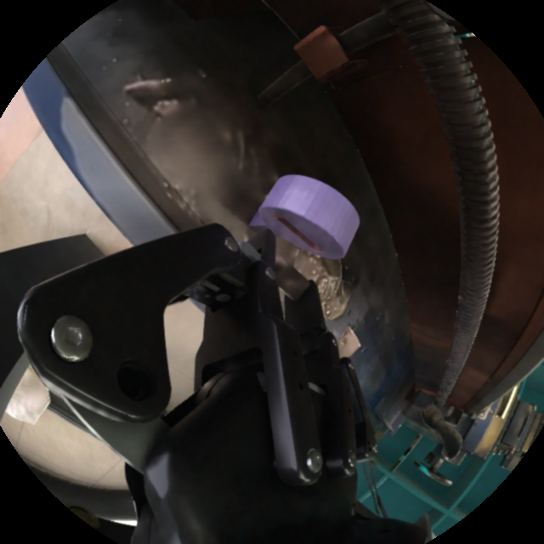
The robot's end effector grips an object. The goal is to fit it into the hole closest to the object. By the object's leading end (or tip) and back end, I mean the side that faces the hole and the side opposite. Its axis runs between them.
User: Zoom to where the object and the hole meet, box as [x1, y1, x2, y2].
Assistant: [230, 170, 350, 290]
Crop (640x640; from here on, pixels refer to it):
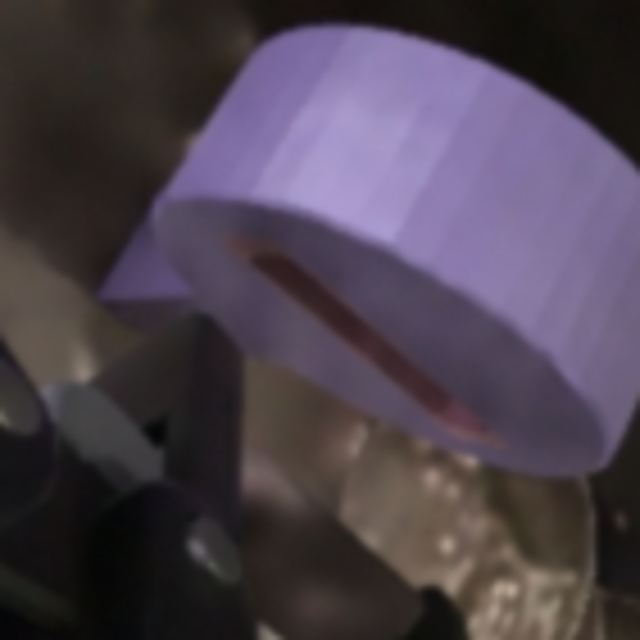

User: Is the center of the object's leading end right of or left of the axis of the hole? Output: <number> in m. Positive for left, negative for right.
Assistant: 0.0000

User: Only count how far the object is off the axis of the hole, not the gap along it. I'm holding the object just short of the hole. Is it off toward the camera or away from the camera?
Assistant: It's off toward the camera.

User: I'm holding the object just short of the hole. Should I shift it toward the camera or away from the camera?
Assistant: I should shift it away from the camera.

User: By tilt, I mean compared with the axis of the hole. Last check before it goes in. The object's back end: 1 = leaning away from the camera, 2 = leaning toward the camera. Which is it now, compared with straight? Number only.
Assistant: 2

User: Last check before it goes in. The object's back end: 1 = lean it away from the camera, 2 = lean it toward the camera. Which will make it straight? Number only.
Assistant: 1

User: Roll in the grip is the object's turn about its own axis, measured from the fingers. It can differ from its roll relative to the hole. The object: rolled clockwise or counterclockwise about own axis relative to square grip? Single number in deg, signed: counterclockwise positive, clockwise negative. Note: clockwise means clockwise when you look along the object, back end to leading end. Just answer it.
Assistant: +24.6

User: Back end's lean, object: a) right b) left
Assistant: b

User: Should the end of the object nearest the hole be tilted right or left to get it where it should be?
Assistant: left

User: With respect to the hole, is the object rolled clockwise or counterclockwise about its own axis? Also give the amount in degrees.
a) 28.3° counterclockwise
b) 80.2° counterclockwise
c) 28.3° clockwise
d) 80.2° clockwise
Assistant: a

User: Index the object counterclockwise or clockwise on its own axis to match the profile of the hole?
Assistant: clockwise
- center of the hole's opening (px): [374, 348]
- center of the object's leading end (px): [296, 490]
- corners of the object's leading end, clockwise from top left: [169, 367], [434, 601], [410, 603], [162, 384]
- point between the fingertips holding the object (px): [269, 510]
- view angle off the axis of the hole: 73.1°
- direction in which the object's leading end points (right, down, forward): [0.64, -0.75, 0.14]
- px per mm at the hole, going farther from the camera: 2.4
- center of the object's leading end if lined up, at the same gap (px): [290, 500]
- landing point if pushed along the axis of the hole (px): [384, 329]
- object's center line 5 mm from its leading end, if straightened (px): [274, 529]
